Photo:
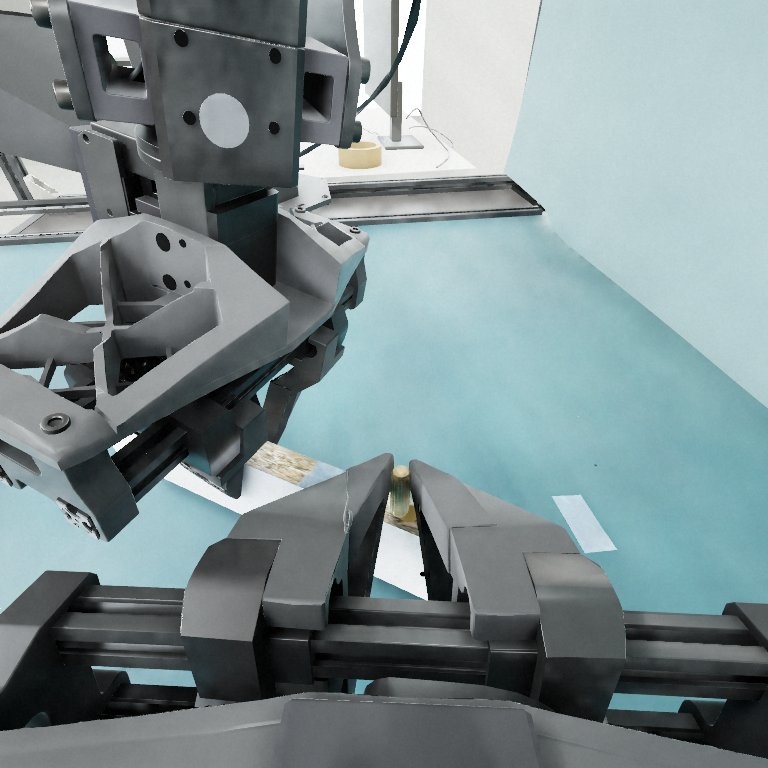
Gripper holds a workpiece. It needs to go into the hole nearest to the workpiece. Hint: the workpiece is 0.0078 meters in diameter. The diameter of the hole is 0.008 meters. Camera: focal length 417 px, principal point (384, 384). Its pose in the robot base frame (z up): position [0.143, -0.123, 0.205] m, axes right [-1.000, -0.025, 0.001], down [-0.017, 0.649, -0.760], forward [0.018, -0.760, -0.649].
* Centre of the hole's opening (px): (408, 513)
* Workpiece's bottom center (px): (399, 511)
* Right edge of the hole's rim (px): (418, 514)
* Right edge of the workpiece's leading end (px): (408, 512)
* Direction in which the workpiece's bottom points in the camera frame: [-0.01, 0.79, 0.61]
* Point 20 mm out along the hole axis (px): (410, 483)
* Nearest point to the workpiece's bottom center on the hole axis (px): (408, 511)
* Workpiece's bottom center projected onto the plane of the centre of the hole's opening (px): (399, 513)
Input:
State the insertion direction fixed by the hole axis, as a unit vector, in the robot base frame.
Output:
[0.00, 0.00, -1.00]
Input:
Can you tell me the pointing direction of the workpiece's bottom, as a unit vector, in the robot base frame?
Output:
[0.00, 0.05, -1.00]
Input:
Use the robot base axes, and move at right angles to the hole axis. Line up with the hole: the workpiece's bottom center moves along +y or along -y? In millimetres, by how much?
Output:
0.1 mm +y
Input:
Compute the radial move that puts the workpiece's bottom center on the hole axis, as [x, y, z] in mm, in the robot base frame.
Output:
[-3.8, 0.1, 0.0]
